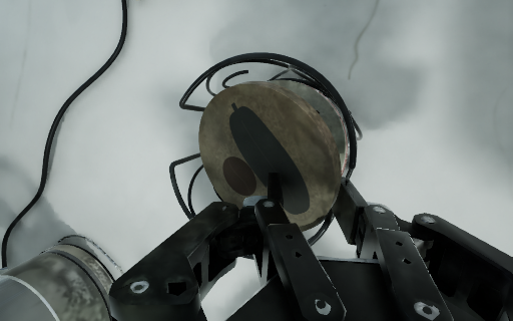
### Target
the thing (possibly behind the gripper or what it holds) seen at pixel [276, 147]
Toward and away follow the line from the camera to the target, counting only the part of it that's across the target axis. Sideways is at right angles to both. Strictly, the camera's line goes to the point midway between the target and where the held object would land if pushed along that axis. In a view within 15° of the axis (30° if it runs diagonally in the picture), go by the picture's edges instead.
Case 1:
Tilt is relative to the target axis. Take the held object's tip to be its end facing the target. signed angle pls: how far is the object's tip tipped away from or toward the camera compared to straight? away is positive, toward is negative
-21°

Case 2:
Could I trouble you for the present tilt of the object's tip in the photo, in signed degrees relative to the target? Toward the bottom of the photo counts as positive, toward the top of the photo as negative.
-6°

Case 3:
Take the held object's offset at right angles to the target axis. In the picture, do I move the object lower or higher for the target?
Move it higher in the picture.
